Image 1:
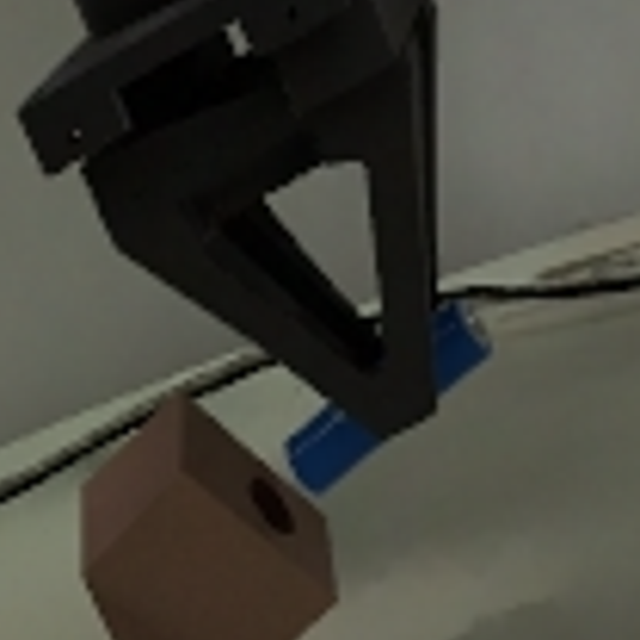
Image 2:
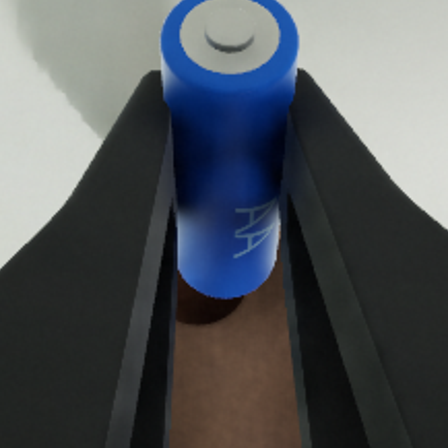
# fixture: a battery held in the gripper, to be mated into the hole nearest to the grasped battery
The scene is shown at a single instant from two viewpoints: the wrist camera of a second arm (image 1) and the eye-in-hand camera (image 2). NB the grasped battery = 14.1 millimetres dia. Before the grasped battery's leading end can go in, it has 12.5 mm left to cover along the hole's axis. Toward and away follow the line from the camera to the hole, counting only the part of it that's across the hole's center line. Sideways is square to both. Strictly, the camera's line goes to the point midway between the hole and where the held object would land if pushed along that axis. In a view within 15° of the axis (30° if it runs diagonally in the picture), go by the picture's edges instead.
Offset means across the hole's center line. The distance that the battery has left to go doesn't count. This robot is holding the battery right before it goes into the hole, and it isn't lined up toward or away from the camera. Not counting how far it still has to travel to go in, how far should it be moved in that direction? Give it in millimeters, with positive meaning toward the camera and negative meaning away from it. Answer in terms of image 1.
-4.3 mm
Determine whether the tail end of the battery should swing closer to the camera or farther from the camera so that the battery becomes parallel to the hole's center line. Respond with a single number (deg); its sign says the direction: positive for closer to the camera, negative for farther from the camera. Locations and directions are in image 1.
+0.3
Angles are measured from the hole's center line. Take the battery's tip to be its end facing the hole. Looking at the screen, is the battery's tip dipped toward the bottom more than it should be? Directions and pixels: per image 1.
No
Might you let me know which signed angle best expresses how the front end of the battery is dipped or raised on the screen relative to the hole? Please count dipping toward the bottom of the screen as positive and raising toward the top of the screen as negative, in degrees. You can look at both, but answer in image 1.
-1.8°
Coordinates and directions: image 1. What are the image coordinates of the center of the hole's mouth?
(271, 505)
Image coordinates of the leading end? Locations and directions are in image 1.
(302, 469)
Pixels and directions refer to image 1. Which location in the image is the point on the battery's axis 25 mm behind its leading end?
(388, 396)
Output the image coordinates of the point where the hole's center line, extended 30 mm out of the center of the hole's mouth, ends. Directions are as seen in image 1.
(368, 416)
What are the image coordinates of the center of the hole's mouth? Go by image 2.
(198, 277)
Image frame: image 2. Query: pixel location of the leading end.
(225, 254)
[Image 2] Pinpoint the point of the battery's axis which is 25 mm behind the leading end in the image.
(227, 160)
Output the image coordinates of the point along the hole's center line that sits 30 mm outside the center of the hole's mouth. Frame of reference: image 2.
(195, 181)
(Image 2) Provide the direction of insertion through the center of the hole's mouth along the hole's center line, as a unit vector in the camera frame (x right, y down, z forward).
[-0.06, 0.57, 0.82]
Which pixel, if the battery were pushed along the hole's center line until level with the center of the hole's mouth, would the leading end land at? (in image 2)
(225, 289)
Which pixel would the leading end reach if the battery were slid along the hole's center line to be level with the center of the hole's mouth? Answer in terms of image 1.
(263, 507)
